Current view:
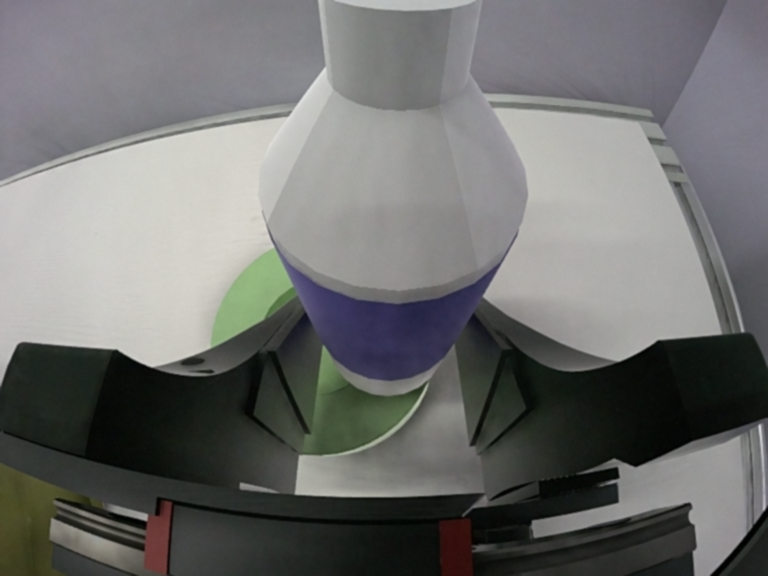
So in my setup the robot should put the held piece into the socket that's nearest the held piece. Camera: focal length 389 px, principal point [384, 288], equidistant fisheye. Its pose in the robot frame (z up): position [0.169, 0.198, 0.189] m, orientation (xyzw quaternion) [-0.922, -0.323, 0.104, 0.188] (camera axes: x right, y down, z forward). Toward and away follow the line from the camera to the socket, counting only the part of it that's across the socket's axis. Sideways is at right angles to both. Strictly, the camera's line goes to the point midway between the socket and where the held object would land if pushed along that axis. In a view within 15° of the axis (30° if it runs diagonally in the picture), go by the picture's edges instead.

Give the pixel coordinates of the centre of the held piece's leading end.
[387, 337]
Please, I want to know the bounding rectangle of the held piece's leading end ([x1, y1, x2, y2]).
[328, 283, 445, 396]
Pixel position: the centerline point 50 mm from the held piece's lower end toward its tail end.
[389, 288]
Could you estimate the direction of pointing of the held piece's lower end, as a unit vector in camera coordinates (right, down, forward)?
[0.00, 0.41, 0.91]
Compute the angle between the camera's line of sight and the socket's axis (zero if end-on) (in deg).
22°
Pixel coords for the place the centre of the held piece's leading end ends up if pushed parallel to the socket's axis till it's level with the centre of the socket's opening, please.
[388, 341]
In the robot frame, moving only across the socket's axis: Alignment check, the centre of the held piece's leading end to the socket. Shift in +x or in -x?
-x
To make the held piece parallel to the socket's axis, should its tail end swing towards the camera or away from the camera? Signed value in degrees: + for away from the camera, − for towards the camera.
2
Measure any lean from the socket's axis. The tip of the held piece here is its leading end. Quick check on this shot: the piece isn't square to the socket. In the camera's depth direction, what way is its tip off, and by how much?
Away from the camera, 2°
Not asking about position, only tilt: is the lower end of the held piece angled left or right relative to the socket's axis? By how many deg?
Left, 4°
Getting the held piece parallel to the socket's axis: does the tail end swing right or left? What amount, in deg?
Left, 4°
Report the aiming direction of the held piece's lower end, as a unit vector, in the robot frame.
[-0.06, -0.05, -1.00]
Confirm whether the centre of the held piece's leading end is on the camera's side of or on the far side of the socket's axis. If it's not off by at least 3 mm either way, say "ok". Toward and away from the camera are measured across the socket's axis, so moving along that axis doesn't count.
Camera's side
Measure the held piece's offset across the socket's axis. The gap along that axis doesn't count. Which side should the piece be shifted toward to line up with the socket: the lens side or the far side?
the far side
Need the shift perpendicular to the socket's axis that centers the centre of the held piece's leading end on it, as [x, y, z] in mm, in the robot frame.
[-27.3, -17.6, 0.0]
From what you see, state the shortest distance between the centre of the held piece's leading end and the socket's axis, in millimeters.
32.5 mm
